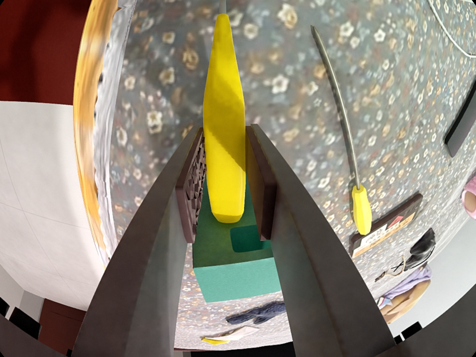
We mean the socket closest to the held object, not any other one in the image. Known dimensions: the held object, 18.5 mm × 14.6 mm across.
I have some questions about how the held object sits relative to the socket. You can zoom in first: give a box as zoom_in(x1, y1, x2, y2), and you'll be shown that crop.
zoom_in(140, 100, 340, 300)
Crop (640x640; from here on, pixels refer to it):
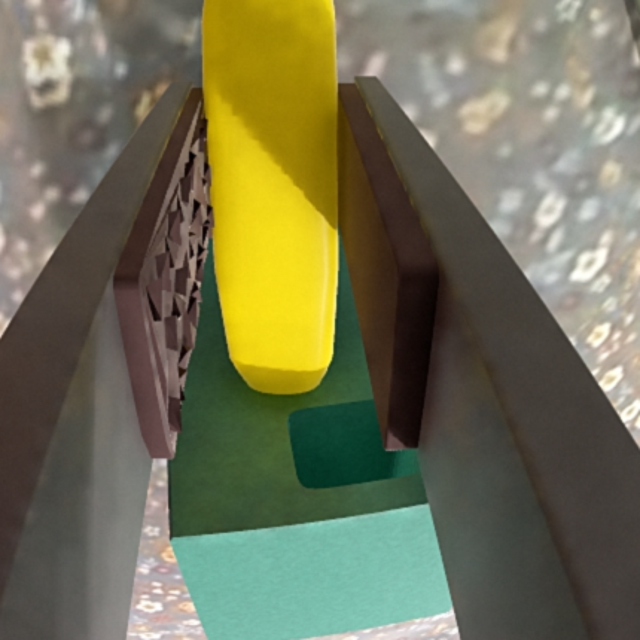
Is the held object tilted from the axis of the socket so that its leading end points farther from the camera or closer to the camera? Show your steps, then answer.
If it were straight, the held object would be seen about 43° from end-on
It's seen about 53° from end-on
Its back end leans 53 - 43 = 10° farther from the camera, so its leading end points closer to the camera
=> Closer
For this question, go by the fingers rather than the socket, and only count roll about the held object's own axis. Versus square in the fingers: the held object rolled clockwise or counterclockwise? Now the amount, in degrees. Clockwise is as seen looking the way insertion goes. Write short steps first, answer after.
Across its leading end, its midline runs from (243, 375) to (323, 376)
Square in the fingers, that would run from (243, 377) to (323, 374)
So it's rolled about 5° clockwise
=> 5° clockwise
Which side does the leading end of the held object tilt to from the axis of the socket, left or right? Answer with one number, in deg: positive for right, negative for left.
1
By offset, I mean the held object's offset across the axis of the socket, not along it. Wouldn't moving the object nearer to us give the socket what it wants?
Yes
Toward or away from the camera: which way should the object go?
Toward the camera
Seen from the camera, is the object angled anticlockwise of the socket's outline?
No
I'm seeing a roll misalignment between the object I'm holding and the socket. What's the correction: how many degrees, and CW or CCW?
11° CCW
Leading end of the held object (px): (283, 376)
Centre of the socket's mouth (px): (354, 441)
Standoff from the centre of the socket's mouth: 1.7 mm
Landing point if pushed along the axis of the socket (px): (284, 382)
